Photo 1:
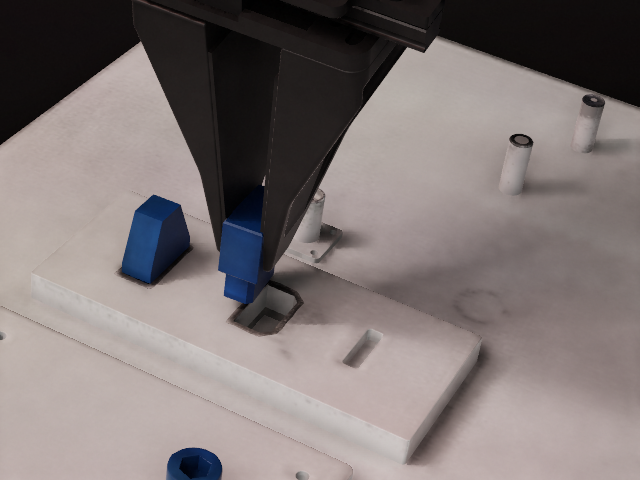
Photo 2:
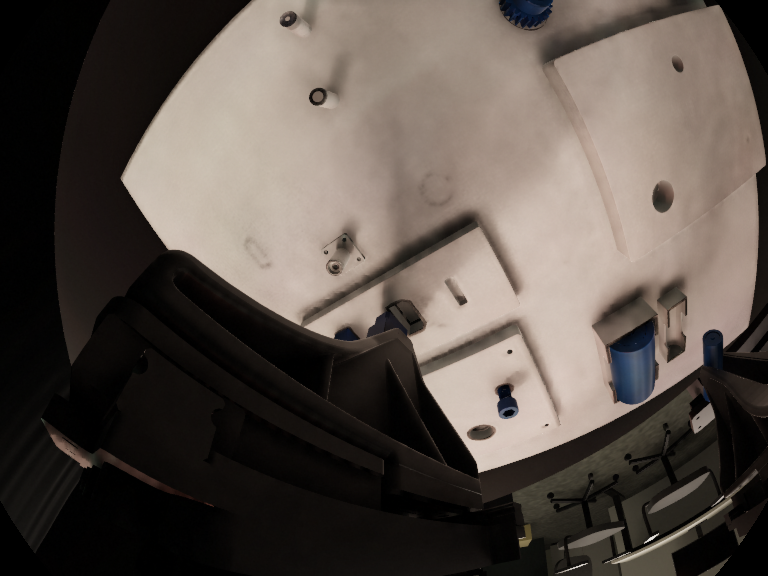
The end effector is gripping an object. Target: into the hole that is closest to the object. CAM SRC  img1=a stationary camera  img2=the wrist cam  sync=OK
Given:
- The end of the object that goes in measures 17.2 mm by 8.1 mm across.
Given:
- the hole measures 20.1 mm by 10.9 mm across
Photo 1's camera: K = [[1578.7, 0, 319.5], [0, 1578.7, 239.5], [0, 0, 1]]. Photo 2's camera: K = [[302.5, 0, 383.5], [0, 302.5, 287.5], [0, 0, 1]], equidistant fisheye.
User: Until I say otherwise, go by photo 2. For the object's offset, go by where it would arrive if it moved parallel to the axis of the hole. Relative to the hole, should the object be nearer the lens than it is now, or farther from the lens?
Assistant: Nearer

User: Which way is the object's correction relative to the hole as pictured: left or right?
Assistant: Right

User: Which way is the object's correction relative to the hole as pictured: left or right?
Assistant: Right

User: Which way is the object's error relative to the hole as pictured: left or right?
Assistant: Left

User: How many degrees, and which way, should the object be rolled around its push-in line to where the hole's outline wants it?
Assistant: 5° clockwise.

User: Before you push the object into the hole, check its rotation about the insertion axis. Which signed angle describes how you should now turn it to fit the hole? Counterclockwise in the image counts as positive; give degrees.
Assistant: -5°

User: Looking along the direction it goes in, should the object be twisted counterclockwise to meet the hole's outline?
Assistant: No.
